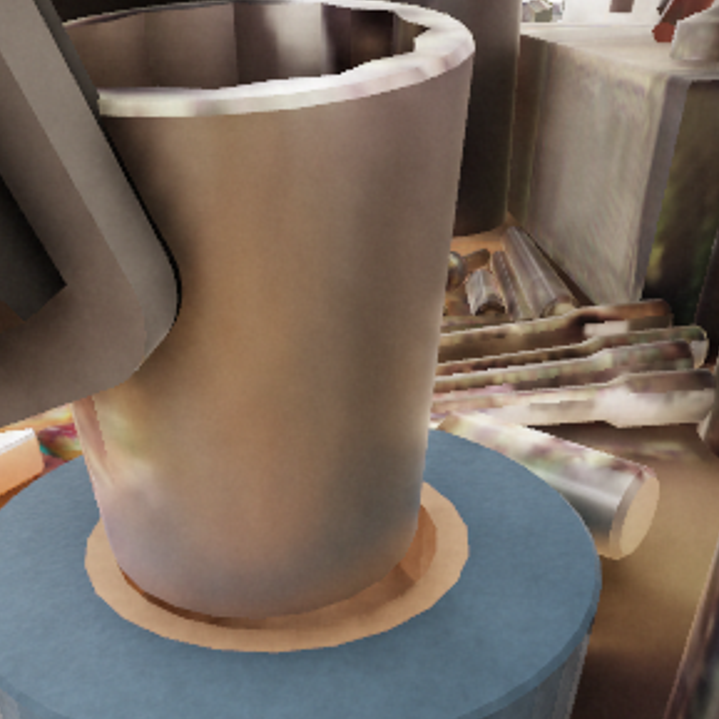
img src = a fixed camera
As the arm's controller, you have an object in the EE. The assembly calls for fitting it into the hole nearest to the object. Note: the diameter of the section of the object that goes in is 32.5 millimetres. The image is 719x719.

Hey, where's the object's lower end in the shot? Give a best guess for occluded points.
(262, 512)

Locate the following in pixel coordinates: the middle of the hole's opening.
(276, 533)

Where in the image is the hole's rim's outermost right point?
(435, 525)

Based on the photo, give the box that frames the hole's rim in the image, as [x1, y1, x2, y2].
[115, 462, 437, 630]

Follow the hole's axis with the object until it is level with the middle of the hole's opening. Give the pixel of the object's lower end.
(264, 545)

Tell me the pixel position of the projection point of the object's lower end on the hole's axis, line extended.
(274, 501)

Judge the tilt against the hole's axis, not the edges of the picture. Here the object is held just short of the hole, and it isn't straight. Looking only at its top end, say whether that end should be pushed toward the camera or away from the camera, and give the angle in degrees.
Away from the camera, 7.2°

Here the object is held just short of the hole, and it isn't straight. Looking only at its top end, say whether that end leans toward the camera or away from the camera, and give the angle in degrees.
Toward the camera, 7.2°

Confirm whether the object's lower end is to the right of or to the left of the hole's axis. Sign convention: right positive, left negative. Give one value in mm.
-1

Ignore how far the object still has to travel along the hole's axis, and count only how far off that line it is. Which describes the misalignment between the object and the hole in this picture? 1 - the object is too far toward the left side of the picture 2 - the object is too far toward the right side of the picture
1

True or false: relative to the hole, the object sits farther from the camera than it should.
False

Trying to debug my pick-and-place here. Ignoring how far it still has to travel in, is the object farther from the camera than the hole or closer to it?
Closer
